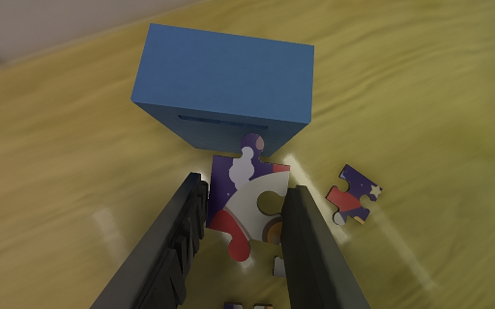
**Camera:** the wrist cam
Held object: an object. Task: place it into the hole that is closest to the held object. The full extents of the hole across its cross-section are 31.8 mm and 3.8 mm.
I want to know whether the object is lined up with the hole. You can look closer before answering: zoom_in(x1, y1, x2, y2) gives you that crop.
zoom_in(140, 9, 440, 309)
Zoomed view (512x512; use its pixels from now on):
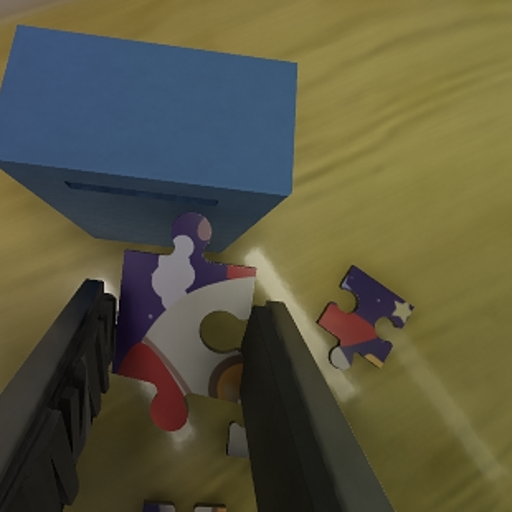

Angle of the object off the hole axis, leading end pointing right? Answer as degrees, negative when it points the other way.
0

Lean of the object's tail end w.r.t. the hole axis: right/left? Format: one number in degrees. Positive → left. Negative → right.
0

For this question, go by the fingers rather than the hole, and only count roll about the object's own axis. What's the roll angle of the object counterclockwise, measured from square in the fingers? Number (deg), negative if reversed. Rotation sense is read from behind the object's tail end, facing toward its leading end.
12

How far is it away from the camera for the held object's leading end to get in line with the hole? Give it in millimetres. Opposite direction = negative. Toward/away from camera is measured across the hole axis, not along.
-3.2

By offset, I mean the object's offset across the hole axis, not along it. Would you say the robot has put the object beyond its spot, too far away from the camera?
Yes

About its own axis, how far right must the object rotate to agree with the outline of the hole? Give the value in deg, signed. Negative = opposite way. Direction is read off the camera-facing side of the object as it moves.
13

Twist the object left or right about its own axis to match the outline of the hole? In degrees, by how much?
right, 13 degrees

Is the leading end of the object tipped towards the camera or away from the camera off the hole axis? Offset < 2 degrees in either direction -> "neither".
towards

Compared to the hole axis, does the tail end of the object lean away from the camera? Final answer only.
yes

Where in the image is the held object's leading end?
[194, 212]

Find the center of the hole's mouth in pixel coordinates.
[142, 194]

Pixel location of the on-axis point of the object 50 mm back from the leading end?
[167, 422]

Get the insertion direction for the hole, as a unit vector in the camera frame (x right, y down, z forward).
[0.11, -0.98, 0.17]

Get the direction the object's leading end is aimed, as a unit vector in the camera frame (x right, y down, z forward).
[0.12, -0.99, -0.07]

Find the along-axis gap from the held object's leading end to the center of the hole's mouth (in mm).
1.3 mm

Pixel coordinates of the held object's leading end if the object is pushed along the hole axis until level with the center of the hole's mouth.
[194, 206]
